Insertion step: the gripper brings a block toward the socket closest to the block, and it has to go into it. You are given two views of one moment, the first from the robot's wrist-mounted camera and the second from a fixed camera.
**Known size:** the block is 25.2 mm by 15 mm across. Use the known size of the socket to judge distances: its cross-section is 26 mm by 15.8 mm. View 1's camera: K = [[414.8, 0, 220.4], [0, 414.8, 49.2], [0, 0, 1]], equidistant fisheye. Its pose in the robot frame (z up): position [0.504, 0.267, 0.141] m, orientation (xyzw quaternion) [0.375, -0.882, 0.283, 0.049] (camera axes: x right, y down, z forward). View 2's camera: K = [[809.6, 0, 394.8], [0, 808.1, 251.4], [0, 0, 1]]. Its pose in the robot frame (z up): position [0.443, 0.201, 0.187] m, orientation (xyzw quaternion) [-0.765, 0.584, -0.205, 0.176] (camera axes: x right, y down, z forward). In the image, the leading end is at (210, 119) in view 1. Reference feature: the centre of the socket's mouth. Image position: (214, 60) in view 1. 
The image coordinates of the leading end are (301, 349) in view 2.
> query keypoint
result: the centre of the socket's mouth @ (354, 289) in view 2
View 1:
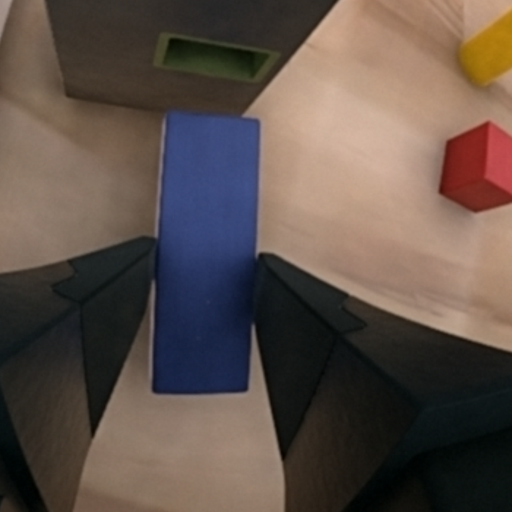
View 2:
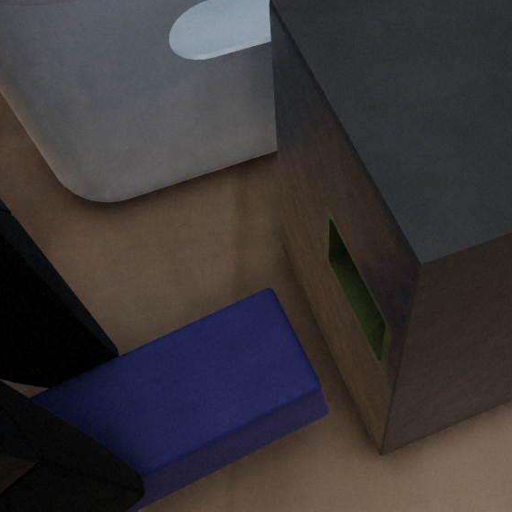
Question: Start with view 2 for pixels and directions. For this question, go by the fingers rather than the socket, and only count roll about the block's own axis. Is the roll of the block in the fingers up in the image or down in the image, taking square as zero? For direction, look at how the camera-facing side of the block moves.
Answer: Down
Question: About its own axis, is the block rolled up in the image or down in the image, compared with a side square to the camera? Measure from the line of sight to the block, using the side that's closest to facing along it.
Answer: Up
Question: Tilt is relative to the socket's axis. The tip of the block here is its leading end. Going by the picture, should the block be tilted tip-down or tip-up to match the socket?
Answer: tip-down
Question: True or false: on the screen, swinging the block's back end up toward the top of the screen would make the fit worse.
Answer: False
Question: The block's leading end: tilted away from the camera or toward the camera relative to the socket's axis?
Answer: Toward
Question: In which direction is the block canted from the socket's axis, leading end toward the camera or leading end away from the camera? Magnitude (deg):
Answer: Toward, 6 deg
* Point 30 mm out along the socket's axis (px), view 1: (207, 172)
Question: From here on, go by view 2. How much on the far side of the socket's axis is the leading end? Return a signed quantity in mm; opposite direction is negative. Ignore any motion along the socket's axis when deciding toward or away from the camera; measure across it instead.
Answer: +10
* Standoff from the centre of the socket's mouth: 12 mm
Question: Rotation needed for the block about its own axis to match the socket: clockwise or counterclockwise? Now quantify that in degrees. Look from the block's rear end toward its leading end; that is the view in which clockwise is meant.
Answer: Clockwise, 3 deg
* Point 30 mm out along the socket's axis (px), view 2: (205, 342)
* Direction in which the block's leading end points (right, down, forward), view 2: [0.89, -0.42, 0.20]
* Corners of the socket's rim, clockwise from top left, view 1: (169, 36), (271, 54), (252, 79), (161, 65)
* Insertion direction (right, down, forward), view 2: [0.90, -0.31, 0.30]
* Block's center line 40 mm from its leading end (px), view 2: (111, 440)
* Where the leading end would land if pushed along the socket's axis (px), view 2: (357, 328)
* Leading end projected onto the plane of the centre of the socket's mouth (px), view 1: (212, 79)
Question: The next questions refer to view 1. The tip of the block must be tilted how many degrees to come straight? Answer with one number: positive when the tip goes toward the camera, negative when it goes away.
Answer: -8°
